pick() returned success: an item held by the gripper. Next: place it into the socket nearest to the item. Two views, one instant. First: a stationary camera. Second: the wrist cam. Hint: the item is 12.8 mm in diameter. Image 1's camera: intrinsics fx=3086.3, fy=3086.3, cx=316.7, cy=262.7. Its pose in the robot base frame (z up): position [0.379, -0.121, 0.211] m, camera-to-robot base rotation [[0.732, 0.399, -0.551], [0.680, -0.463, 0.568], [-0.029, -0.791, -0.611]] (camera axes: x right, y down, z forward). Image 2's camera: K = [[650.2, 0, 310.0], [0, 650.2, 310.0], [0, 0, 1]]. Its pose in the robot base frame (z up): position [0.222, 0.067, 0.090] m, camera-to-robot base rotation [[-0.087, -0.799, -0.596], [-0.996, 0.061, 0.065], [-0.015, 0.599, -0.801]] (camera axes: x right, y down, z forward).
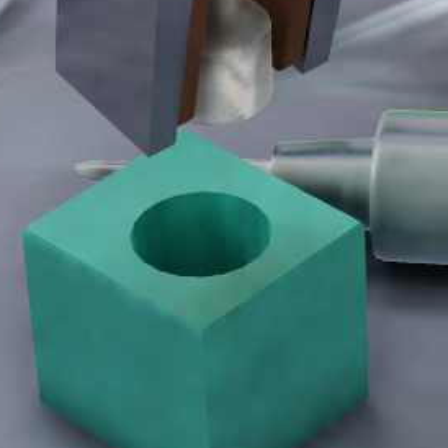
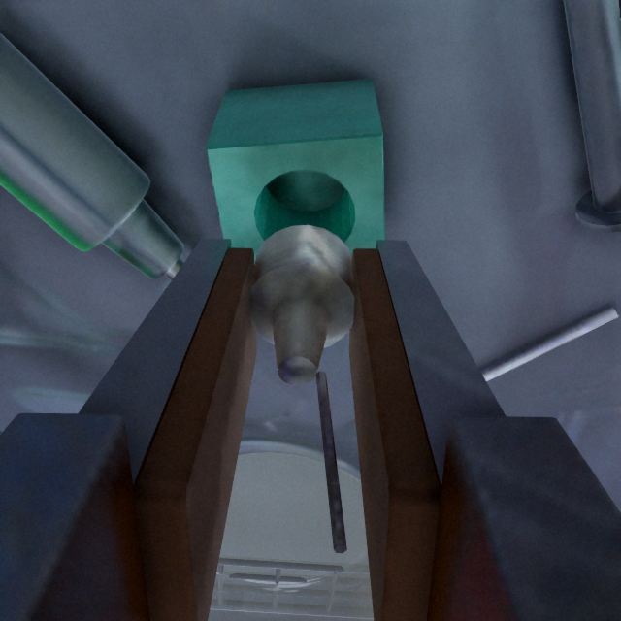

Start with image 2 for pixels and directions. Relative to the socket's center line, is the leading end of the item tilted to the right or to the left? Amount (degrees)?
right, 1°
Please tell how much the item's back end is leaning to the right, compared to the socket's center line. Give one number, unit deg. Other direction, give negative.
-1
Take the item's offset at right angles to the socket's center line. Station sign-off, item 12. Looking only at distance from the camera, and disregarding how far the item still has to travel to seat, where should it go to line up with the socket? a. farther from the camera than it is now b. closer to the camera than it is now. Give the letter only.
a
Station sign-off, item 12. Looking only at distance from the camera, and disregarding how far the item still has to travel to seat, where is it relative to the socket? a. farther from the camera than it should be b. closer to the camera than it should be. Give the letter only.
b
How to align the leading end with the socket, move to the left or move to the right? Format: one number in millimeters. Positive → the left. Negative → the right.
0.3
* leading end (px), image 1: (213, 91)
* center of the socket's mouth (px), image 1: (201, 233)
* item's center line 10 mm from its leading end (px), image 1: (210, 14)
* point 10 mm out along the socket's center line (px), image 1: (196, 163)
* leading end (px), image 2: (304, 268)
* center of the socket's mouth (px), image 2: (304, 216)
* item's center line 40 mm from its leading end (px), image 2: (284, 540)
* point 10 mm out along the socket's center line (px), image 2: (303, 249)
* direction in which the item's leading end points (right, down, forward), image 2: [0.03, -0.59, 0.80]
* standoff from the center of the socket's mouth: 22.2 mm
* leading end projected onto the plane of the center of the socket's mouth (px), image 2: (307, 191)
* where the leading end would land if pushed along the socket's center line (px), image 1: (223, 252)
